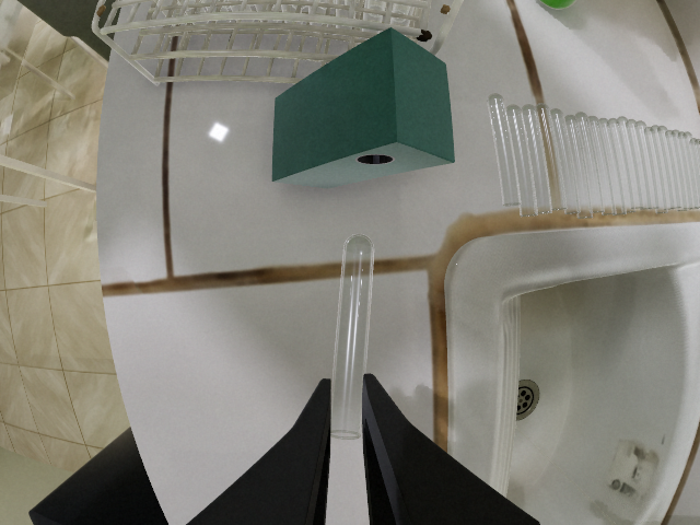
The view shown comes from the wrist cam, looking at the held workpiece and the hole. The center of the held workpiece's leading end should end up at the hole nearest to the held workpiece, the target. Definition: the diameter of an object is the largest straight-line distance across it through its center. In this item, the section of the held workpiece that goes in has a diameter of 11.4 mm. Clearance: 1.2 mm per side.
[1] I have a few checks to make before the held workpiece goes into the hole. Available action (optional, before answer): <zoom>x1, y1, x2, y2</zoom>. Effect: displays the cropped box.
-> <zoom>180, 80, 450, 350</zoom>
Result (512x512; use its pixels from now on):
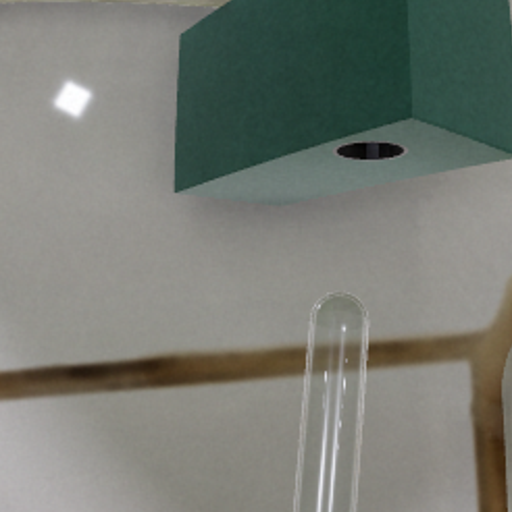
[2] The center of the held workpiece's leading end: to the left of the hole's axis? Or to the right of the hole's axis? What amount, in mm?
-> 6 mm left
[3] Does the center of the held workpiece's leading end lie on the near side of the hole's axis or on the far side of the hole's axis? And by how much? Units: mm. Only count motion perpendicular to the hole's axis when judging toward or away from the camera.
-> 2 mm to the near side
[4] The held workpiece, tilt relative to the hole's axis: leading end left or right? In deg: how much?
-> 4° right
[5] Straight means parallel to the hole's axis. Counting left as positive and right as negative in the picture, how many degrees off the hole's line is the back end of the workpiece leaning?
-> 4°
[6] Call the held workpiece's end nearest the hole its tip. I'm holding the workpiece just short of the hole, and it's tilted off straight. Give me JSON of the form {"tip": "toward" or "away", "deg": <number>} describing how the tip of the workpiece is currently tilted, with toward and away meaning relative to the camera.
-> {"tip": "away", "deg": 18}
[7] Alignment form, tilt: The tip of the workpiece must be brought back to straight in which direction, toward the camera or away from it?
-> The tip must be brought back 18° toward the camera.
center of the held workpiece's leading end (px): (341, 293)
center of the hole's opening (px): (370, 151)
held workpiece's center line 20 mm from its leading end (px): (333, 393)
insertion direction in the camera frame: [-0.01, -1.00, -0.03]
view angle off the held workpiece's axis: 69°
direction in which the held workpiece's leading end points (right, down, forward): [0.08, -0.96, 0.28]
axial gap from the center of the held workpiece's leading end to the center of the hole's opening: 29 mm
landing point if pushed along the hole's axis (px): (339, 149)
